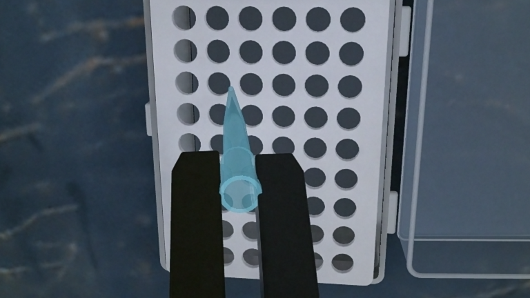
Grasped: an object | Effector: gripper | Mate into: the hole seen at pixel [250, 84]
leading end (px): [231, 88]
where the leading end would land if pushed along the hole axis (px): [233, 85]
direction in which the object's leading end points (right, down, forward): [-0.08, -0.42, 0.90]
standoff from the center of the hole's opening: 4 mm
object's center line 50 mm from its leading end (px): [237, 155]
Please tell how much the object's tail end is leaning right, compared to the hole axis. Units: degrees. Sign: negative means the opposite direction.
12
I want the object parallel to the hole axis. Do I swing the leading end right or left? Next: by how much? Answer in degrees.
right, 12 deg
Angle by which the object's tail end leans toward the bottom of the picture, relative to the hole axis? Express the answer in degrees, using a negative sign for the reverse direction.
6
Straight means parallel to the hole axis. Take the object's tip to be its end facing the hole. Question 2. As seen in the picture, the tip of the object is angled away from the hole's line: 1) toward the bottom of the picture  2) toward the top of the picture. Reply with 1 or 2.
2
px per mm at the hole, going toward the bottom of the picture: 3.0
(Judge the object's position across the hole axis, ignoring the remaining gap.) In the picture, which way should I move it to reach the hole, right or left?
right
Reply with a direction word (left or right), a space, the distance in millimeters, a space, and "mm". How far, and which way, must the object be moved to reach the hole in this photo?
right 6 mm
